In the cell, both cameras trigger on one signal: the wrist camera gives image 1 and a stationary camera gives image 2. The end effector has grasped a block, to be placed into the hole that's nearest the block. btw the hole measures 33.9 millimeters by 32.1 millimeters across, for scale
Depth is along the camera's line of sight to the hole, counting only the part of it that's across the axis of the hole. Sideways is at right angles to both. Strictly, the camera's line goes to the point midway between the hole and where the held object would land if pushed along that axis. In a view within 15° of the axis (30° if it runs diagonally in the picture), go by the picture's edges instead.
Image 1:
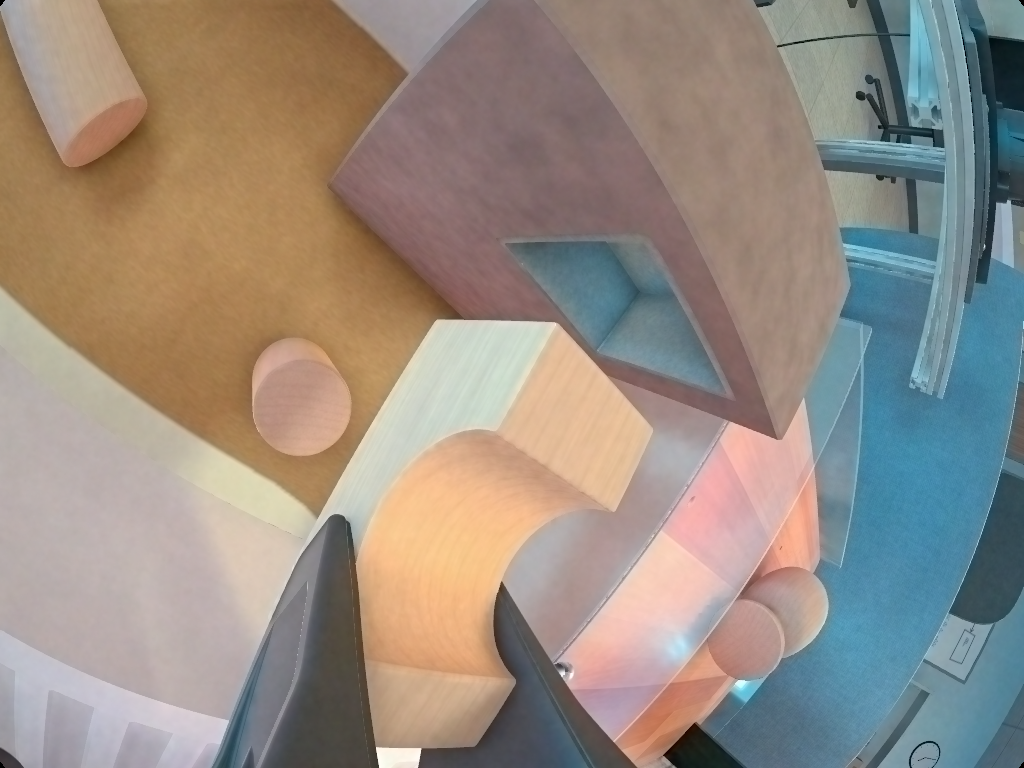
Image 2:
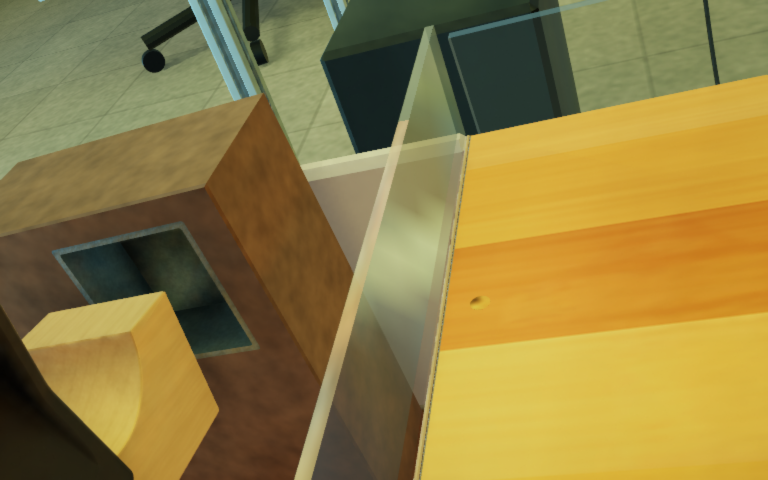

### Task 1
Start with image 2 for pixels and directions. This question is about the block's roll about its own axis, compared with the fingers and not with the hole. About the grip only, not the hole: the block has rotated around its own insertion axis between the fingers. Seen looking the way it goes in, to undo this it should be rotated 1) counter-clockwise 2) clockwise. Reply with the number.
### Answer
1
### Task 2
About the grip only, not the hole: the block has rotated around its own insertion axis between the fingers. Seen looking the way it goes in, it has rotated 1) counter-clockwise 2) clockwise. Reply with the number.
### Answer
2
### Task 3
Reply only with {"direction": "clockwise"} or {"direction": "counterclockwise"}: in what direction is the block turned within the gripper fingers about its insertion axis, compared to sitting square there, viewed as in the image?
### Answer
{"direction": "clockwise"}
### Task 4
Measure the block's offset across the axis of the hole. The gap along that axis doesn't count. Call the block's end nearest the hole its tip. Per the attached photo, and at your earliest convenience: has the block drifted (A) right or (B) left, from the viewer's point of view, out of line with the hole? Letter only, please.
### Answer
A
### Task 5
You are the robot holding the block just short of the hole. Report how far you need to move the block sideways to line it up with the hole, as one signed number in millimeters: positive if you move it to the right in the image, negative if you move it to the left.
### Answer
-2.5 mm
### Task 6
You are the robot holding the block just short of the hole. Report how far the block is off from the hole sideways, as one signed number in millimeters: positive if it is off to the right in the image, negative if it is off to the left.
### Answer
+2.5 mm
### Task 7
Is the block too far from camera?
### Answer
Yes
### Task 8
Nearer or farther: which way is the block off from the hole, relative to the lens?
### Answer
Farther
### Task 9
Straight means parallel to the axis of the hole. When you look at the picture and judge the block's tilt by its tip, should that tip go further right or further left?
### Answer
The tip should go further left.
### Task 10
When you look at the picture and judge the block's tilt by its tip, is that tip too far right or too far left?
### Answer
The tip is too far right.
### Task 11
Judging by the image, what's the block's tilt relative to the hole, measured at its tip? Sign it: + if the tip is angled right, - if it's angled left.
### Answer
6°
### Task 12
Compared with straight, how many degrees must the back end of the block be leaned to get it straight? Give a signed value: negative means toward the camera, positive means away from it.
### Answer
+9°
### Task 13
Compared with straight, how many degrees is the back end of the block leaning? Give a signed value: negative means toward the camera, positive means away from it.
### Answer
-9°
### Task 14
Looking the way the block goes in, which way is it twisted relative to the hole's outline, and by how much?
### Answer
Clockwise, 2°
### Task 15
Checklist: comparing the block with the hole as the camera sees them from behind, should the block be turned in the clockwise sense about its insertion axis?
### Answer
No
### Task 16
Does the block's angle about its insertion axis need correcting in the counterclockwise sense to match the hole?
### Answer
Yes.
